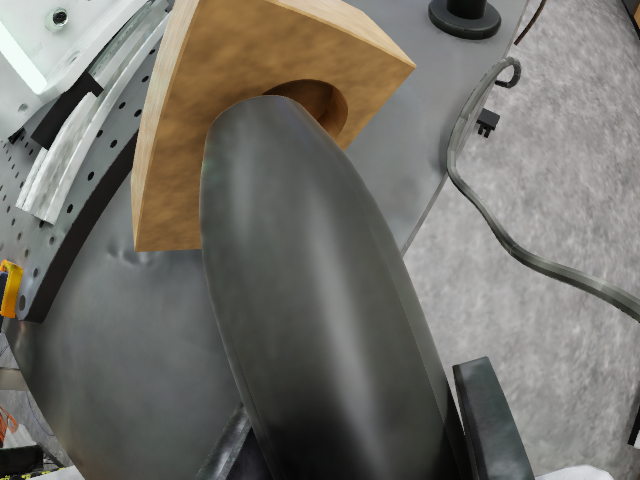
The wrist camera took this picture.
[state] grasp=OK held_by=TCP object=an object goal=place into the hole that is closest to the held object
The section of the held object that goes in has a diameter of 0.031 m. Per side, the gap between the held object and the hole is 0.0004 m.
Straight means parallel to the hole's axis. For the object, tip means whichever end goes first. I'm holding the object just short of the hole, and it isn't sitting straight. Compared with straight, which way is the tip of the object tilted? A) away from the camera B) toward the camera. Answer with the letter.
B

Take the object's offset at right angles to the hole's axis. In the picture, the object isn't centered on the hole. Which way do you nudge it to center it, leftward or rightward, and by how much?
Rightward, 9 mm

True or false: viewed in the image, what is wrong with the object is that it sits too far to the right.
False

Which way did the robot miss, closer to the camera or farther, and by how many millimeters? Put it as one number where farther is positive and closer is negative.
-10 mm

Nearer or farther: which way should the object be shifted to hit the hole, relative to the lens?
Farther
